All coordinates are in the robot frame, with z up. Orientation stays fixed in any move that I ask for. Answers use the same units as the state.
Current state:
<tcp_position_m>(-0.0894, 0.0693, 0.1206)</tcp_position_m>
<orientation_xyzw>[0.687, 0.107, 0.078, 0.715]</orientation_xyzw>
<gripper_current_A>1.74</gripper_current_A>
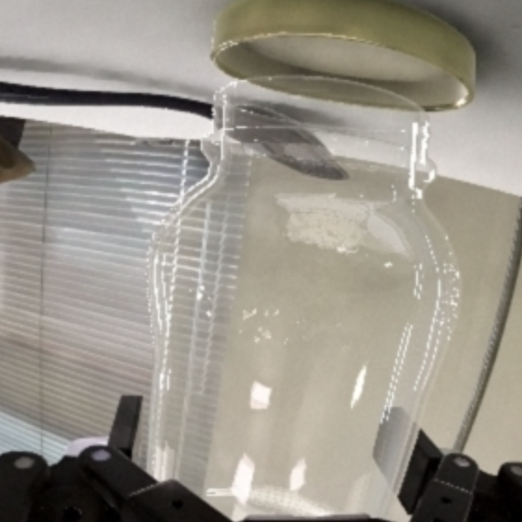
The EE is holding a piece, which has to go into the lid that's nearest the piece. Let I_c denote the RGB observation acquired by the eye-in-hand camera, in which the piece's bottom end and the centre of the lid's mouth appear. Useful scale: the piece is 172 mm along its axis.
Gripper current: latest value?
1.74 A
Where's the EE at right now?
(-0.0894, 0.0693, 0.1206)
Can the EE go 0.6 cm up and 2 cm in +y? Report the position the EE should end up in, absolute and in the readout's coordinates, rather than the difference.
(-0.0894, 0.0893, 0.1266)
